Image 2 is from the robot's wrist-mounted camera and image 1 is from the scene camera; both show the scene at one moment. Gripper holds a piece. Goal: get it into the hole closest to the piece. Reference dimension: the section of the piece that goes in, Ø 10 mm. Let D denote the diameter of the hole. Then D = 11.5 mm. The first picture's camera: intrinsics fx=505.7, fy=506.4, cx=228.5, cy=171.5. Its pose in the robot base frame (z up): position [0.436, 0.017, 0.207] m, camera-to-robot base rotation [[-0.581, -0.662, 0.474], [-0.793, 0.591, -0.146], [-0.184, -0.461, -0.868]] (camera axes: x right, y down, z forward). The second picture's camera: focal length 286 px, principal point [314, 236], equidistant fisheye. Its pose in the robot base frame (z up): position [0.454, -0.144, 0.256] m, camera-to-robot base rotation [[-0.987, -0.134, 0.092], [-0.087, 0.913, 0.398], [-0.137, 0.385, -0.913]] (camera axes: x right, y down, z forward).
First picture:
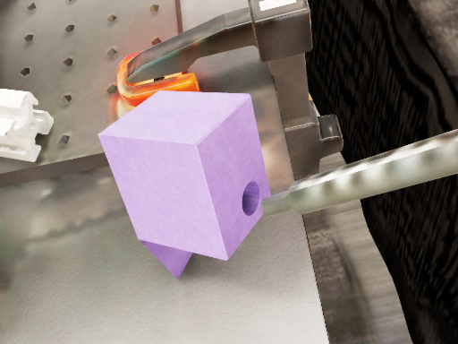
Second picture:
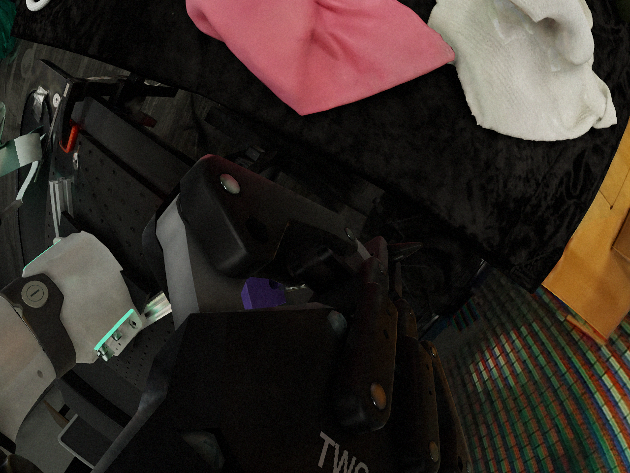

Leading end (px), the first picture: [267, 207]
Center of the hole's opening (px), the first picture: [251, 198]
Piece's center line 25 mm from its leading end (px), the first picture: [334, 187]
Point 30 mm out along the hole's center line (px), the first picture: [337, 212]
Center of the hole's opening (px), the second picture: [273, 283]
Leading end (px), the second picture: [281, 287]
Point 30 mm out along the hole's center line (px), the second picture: [300, 276]
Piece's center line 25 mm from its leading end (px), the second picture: [295, 283]
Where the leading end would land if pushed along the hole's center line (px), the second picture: [273, 289]
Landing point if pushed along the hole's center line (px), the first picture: [242, 202]
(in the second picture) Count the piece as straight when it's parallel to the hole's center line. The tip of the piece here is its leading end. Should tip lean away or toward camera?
toward
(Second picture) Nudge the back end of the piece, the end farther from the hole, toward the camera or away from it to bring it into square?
Away from it
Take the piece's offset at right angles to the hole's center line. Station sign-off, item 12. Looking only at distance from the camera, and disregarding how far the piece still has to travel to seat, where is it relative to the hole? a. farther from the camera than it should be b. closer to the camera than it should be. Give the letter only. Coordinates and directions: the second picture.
b
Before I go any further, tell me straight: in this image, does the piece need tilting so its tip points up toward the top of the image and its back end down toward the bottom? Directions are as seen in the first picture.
Yes
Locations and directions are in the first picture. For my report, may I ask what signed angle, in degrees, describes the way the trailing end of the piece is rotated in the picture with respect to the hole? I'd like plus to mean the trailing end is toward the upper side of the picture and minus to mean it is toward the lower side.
+20.0°
